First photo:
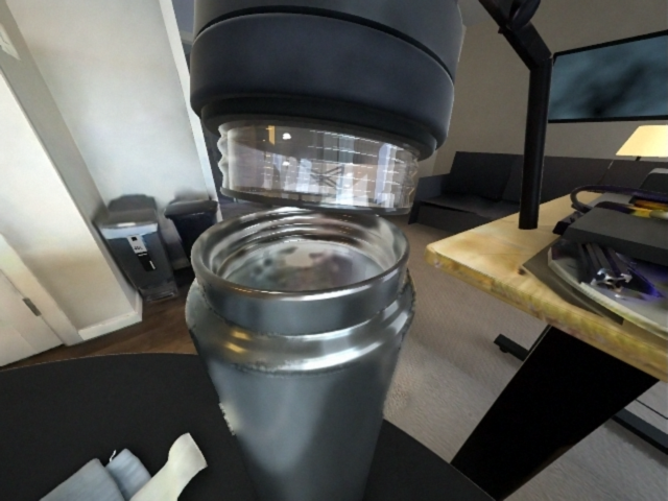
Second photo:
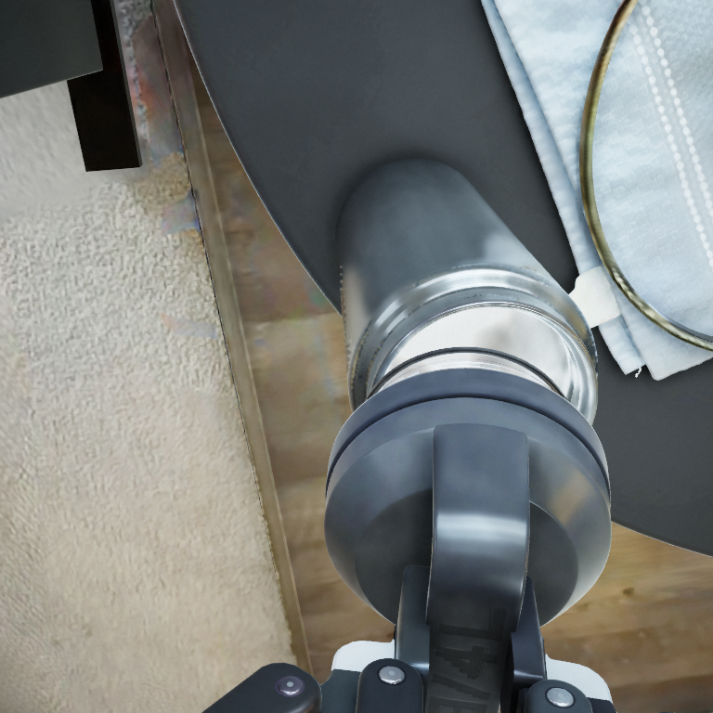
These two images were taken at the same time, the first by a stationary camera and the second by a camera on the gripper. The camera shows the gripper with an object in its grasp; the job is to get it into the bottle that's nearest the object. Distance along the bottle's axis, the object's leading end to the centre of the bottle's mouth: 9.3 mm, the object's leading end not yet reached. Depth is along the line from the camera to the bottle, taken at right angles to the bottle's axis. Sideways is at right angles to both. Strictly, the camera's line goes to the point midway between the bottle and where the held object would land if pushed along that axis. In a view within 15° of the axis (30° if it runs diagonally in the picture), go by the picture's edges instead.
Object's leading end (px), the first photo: (319, 201)
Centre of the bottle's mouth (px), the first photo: (307, 231)
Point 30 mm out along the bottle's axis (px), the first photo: (304, 140)
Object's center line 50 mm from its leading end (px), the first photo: (333, 41)
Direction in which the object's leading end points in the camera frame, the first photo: [-0.11, 0.95, 0.29]
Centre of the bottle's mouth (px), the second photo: (484, 409)
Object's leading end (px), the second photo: (464, 438)
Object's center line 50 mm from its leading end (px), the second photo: (464, 553)
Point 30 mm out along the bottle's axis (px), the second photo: (505, 458)
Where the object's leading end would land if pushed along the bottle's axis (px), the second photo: (459, 423)
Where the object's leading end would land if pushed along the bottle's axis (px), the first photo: (319, 224)
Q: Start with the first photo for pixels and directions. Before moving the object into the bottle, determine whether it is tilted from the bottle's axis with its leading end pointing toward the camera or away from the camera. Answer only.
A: Toward
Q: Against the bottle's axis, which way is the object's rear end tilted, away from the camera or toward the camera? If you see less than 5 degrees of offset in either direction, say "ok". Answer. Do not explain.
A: Away
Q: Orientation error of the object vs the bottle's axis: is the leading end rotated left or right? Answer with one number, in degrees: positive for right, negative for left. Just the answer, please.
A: -5.8
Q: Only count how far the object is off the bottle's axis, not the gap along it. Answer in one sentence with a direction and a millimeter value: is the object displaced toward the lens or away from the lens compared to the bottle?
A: It is displaced 7.8 mm away from the lens.
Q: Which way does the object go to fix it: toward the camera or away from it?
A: Toward the camera, 7.8 mm.
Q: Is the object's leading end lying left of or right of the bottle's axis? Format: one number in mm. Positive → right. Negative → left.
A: 4.8
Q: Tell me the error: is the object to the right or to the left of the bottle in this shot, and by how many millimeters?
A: To the right, 4.8 millimeters
